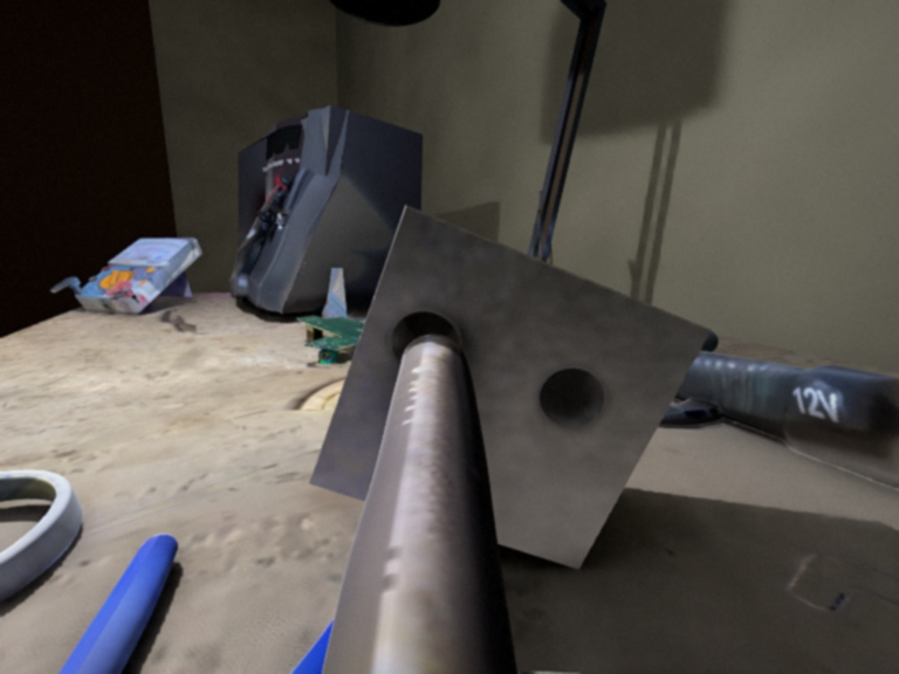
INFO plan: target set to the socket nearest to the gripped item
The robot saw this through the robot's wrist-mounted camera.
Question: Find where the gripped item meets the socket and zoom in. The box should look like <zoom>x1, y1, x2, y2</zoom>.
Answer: <zoom>270, 320, 550, 600</zoom>
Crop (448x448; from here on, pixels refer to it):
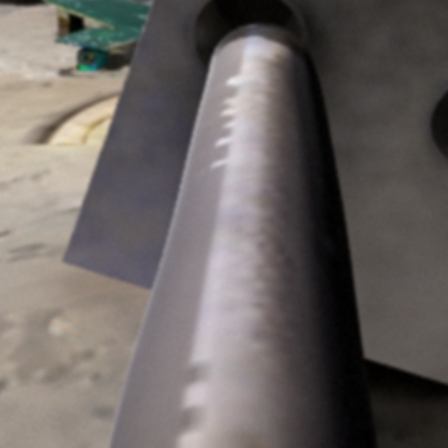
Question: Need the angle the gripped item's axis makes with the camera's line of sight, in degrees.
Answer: 21°
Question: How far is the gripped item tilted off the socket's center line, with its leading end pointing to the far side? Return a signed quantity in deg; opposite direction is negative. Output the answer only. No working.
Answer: -4
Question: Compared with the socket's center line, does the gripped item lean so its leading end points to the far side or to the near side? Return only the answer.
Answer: Near side
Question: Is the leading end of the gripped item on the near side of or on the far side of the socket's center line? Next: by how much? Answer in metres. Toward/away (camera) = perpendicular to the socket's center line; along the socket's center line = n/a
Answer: Far side, 0.0051 m
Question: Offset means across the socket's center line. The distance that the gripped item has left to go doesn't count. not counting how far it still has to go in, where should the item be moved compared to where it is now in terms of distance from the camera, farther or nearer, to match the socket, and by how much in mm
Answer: nearer, 5.1 mm
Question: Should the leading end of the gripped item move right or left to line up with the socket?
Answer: Left
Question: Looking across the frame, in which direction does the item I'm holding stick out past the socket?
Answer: To the right.
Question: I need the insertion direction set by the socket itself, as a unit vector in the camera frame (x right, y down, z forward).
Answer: [-0.02, -0.23, 0.97]
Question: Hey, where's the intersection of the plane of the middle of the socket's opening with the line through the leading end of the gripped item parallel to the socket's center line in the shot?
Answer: (263, 68)
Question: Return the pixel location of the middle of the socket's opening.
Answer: (248, 39)
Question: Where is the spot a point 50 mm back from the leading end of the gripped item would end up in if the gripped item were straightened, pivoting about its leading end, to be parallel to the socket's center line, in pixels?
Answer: (256, 224)
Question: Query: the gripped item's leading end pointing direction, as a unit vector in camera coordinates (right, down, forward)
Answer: [-0.03, -0.29, 0.96]
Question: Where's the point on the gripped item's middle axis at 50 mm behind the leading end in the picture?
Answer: (261, 252)
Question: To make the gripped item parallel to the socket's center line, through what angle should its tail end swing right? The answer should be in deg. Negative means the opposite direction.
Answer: -1
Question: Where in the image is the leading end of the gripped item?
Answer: (263, 70)
